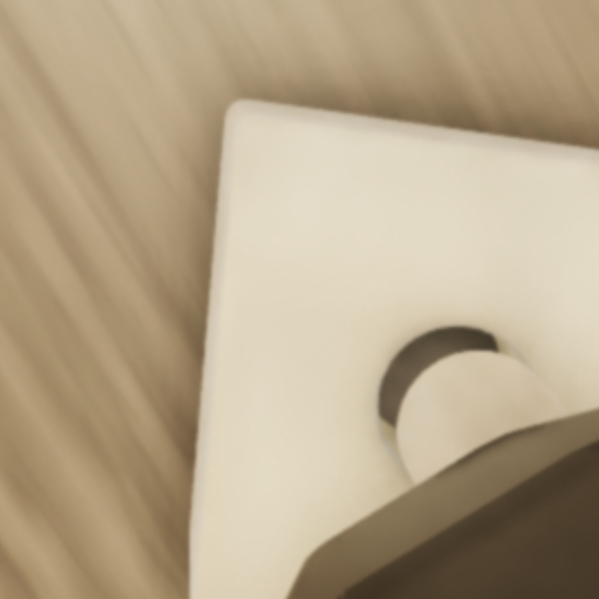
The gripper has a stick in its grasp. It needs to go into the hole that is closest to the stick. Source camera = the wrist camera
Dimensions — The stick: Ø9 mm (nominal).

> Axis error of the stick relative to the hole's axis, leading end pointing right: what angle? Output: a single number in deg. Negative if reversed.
-3
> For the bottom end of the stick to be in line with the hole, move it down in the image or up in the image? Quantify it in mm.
up, 0.1 mm
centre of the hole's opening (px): [458, 407]
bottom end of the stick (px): [473, 425]
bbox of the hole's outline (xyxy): [377, 327, 537, 484]
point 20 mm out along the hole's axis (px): [516, 489]
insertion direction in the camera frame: [-0.20, -0.24, 0.95]
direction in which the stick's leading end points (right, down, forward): [-0.24, -0.32, 0.92]
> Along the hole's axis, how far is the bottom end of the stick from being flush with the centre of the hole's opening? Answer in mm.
Unclear from nearly end-on: probably 0 to 11 mm. A look from the side would help.
